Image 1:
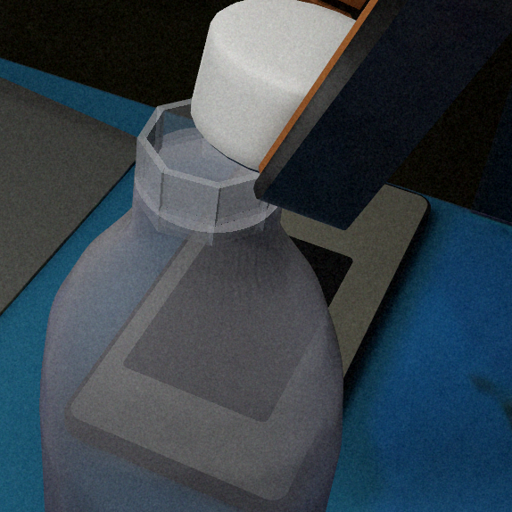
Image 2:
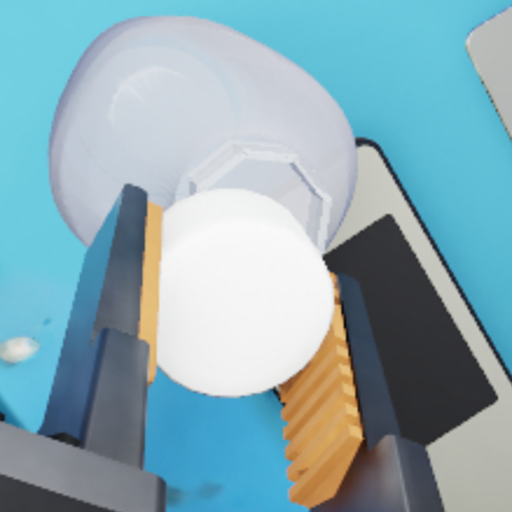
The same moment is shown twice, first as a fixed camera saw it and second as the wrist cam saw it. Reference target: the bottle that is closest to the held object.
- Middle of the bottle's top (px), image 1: (213, 138)
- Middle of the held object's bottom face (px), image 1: (280, 130)
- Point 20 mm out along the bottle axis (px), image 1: (223, 33)
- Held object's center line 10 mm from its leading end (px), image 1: (297, 76)
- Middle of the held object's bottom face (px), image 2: (221, 272)
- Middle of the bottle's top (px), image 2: (261, 220)
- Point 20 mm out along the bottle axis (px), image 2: (290, 246)
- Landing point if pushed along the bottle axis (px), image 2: (217, 266)
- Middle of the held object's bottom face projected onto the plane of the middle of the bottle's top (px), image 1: (277, 149)
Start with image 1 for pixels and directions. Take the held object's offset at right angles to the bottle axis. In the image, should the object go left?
Yes
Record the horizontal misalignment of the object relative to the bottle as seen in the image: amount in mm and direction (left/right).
10.6 mm right
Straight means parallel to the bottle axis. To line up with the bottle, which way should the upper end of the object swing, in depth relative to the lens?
Toward the lens
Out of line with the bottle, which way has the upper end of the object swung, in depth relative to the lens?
Away from the lens
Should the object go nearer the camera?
No
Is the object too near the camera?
Yes
